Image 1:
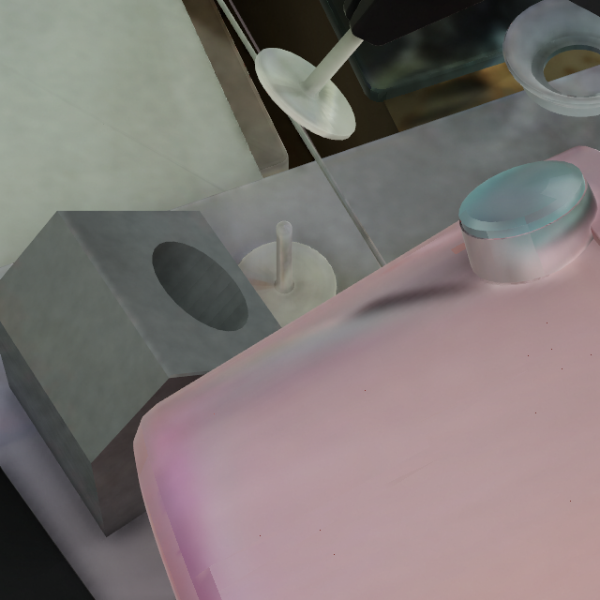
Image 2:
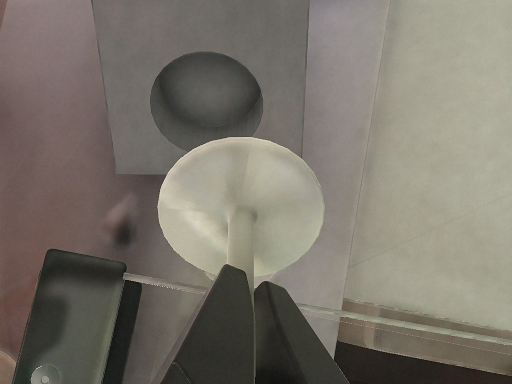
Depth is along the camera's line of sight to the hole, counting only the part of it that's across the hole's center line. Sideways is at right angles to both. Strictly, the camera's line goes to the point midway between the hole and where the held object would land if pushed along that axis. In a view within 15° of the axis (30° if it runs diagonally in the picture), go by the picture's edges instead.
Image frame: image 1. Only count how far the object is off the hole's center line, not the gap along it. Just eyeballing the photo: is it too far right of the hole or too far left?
It's too far left.
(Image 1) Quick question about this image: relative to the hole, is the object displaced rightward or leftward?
It's displaced leftward.
